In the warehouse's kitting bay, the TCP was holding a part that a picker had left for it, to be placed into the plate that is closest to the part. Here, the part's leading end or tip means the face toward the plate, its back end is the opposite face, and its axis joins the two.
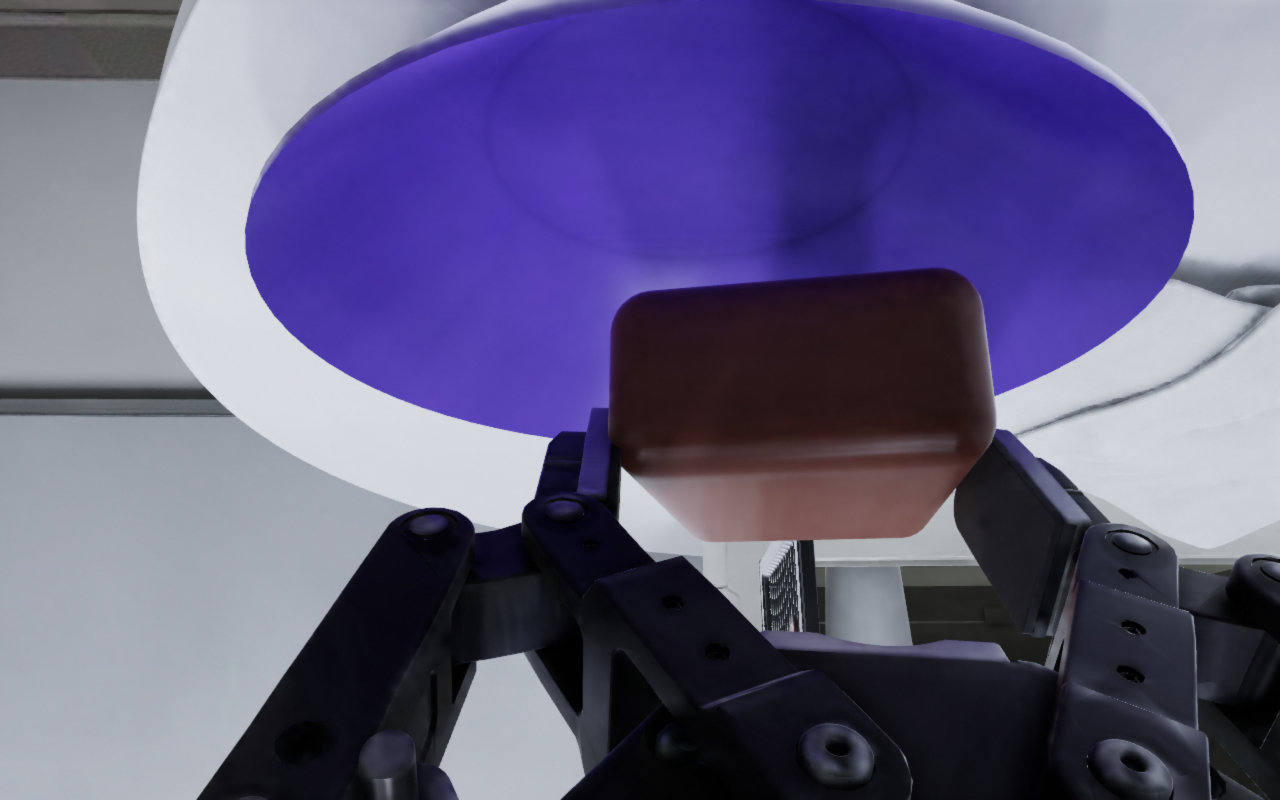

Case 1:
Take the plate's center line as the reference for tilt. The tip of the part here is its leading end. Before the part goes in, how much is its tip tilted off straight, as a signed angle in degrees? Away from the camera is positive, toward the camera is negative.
-2°

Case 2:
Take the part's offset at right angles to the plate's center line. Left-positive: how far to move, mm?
21 mm

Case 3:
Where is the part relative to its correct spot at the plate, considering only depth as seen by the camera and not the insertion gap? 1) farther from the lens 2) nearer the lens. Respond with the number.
2

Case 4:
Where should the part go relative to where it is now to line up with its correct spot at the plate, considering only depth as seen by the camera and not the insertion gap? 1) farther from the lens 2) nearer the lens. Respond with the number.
1
